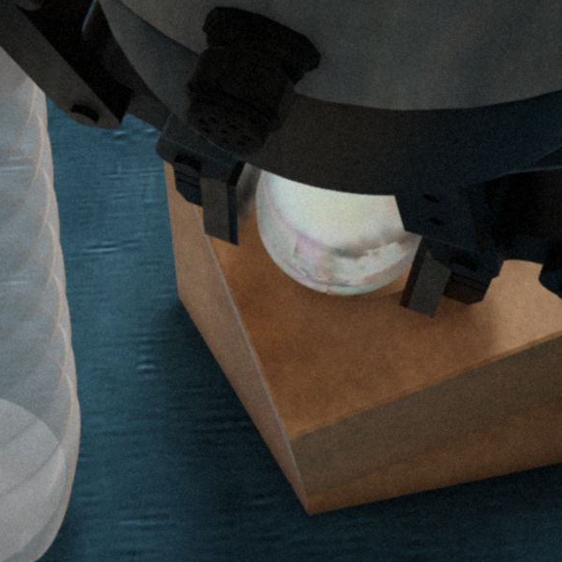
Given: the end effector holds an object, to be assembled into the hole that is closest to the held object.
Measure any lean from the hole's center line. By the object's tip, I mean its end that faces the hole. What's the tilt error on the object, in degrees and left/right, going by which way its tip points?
11° left
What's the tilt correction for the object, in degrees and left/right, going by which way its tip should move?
11° right
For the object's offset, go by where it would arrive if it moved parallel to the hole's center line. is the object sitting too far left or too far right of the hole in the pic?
too far left
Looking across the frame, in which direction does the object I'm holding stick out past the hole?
To the left.
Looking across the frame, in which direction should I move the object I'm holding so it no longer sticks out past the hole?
To the right.
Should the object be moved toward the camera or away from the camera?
away from the camera
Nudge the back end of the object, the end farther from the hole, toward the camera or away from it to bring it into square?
Away from it
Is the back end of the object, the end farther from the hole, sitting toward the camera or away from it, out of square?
Toward the camera
